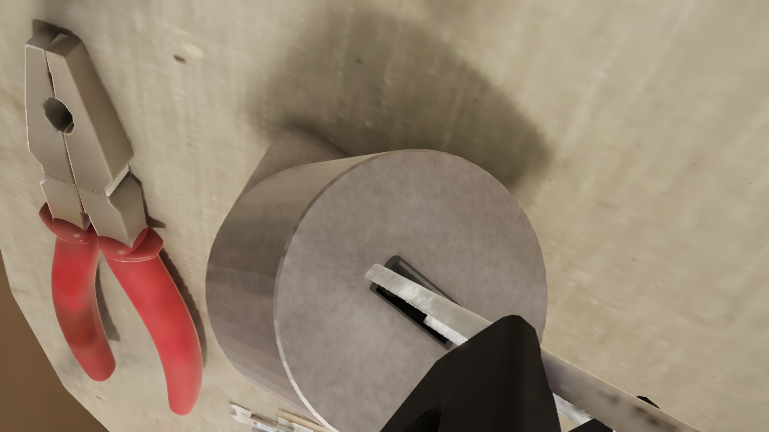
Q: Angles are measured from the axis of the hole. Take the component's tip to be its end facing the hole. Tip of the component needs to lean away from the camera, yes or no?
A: No

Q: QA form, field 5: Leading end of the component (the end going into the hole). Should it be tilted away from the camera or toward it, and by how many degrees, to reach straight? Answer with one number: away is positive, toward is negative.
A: -11°

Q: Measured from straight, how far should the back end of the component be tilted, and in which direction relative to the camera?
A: 11°, away from the camera

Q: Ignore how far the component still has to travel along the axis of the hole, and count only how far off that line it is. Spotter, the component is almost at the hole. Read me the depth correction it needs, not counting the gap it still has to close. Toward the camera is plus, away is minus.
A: -11 mm

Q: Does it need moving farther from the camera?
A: Yes.

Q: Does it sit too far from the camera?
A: No.

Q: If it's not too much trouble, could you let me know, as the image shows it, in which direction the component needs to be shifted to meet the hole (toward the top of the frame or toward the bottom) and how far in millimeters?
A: Toward the bottom of the frame, 1 mm

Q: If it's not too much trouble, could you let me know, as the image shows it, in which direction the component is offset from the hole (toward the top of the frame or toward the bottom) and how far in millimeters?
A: Toward the top of the frame, 1 mm

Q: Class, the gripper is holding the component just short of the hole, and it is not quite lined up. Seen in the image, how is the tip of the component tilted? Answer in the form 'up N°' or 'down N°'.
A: up 6°

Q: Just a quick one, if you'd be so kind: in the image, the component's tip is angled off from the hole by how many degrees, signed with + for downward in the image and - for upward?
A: -6°
